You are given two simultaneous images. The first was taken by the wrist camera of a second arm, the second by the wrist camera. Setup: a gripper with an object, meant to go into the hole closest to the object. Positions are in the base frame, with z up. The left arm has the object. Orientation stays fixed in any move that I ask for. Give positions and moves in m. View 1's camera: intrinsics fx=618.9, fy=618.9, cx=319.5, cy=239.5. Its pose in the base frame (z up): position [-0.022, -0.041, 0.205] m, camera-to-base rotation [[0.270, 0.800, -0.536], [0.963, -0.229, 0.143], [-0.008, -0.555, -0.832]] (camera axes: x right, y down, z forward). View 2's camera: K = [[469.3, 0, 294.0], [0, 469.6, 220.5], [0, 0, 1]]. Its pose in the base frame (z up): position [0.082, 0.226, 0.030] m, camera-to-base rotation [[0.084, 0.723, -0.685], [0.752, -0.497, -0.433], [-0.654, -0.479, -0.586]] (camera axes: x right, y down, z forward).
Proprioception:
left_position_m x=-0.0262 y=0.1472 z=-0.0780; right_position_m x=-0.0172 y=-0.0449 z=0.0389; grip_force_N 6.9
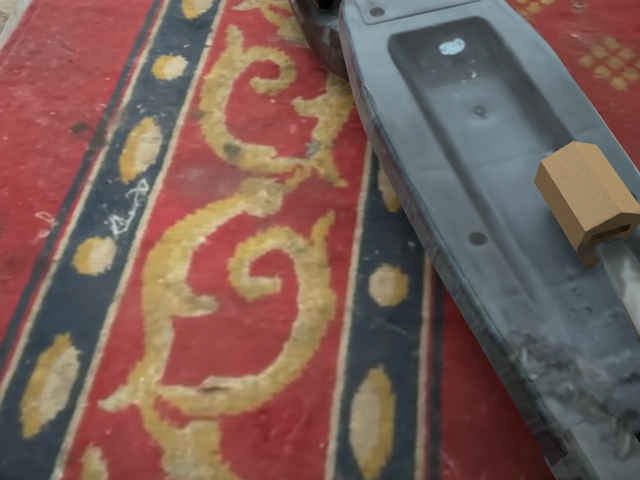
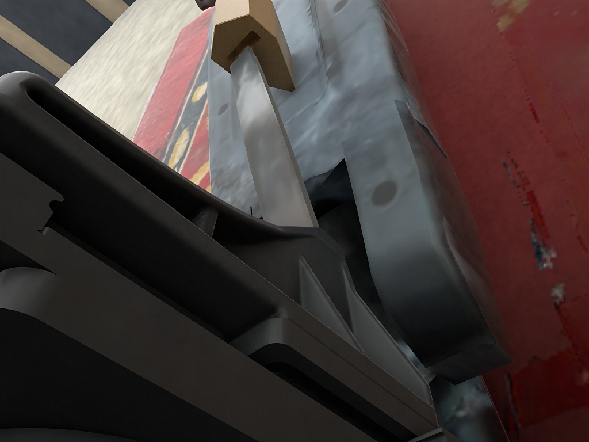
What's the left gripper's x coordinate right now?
-0.0262
